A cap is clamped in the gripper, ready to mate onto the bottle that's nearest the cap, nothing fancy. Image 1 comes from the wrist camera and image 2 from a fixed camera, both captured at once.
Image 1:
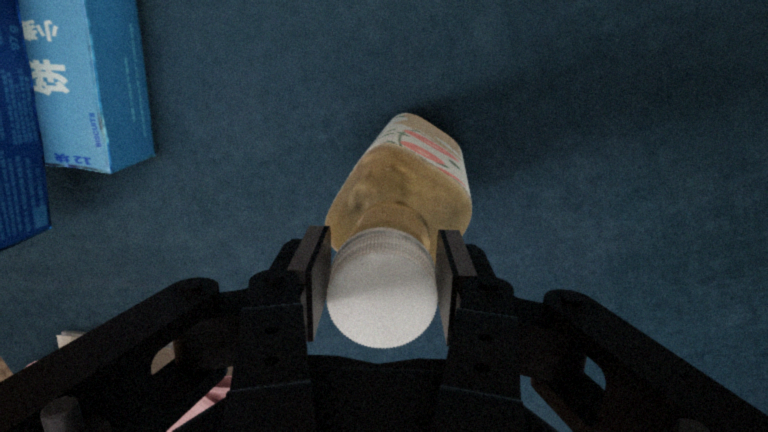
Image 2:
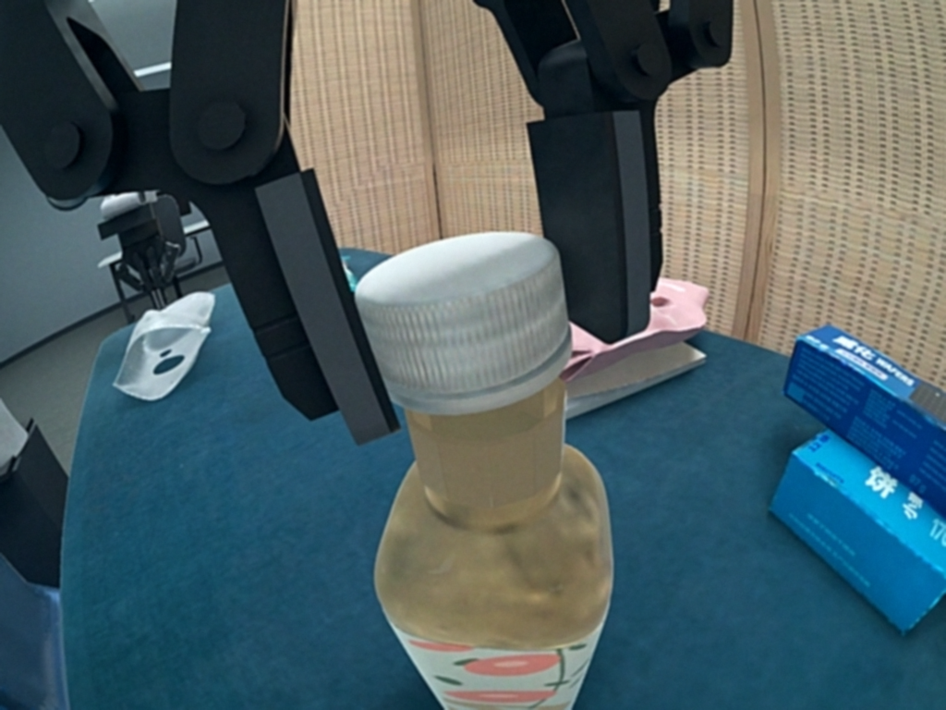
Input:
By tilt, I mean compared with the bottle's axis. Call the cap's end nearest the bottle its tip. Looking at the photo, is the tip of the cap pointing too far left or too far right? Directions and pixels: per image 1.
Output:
It's pointing too far left.
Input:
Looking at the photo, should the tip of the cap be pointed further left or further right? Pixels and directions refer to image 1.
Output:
It should be pointed further right.
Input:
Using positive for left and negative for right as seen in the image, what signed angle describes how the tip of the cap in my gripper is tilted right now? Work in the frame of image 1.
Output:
5.8°
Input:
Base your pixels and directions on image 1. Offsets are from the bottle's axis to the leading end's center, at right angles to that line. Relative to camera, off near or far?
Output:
Far
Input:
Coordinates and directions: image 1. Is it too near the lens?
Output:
No
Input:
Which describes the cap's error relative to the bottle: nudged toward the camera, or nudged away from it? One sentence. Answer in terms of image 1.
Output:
It's nudged away from the camera.
